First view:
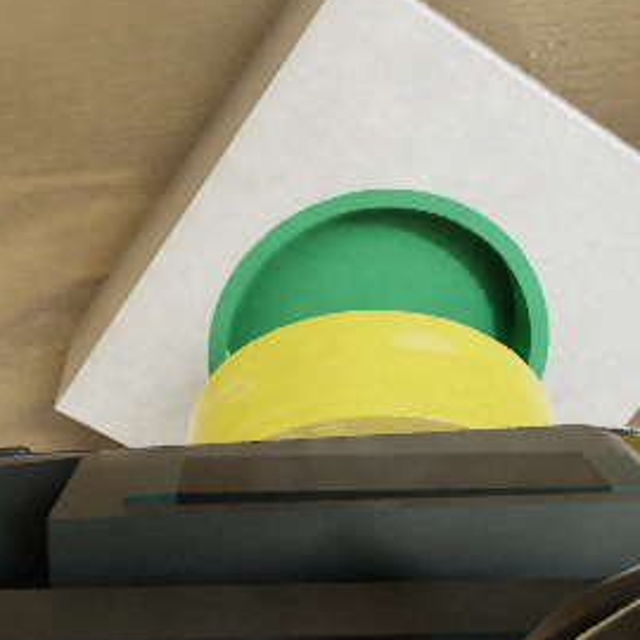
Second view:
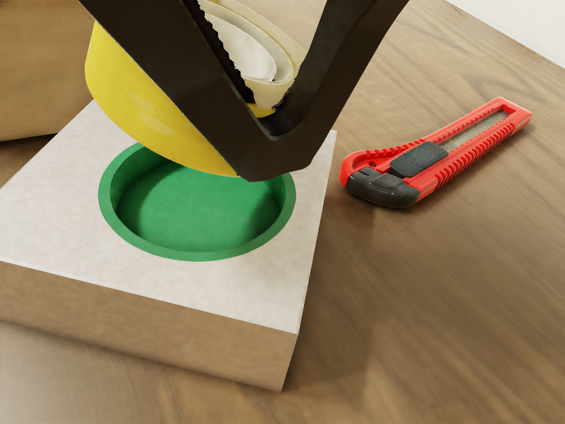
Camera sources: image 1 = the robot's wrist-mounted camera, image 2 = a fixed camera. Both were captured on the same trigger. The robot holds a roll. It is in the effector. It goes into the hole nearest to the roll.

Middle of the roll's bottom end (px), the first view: [371, 438]
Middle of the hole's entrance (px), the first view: [381, 350]
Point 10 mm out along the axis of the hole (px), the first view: [390, 376]
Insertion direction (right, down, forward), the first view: [-0.13, -0.32, 0.94]
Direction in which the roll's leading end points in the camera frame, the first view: [-0.02, -0.63, 0.77]
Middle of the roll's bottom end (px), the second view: [198, 102]
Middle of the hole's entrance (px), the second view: [200, 185]
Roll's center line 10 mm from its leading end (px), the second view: [213, 69]
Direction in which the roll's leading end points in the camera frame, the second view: [-0.47, 0.66, 0.58]
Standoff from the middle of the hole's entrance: 34.5 mm
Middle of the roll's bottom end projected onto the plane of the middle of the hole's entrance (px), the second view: [198, 200]
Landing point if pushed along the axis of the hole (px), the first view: [345, 340]
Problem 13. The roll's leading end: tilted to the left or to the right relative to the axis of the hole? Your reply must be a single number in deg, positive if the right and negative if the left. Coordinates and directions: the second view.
-21
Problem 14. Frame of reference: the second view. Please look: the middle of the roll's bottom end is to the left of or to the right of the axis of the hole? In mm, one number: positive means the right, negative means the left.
-0.6
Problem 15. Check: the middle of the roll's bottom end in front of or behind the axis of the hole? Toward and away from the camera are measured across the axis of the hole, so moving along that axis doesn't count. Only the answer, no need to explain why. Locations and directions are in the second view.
In front
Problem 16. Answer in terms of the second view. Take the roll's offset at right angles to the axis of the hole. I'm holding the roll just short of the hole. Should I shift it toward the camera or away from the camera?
I should shift it away from the camera.
